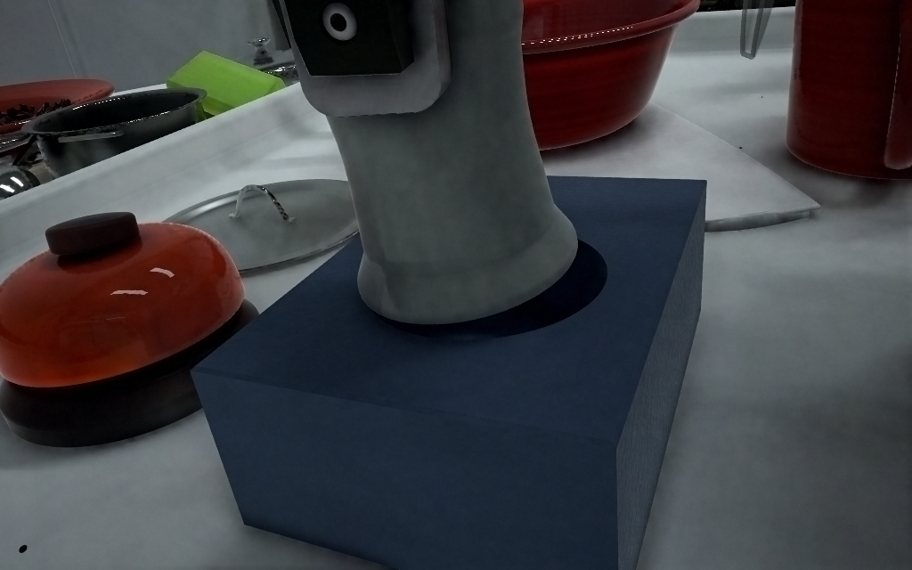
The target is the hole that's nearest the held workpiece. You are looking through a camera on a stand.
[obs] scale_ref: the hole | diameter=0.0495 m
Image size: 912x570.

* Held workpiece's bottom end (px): (467, 263)
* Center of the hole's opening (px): (485, 275)
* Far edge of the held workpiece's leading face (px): (462, 218)
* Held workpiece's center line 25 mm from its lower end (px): (438, 146)
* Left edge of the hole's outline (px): (366, 289)
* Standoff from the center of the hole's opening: 4 mm
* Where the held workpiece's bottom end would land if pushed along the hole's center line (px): (469, 280)
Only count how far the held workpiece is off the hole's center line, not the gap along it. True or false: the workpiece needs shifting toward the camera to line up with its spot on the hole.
False
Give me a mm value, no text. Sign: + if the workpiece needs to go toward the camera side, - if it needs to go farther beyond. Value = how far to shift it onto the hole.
-2
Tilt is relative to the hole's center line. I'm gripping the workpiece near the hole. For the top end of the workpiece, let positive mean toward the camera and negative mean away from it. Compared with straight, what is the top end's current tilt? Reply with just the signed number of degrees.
2
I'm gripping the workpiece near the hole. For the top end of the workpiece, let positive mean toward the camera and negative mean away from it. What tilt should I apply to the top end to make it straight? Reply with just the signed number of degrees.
-2
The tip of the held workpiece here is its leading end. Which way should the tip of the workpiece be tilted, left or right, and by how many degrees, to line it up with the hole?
Left, 6 degrees
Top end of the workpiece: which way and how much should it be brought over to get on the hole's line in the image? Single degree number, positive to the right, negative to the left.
6°
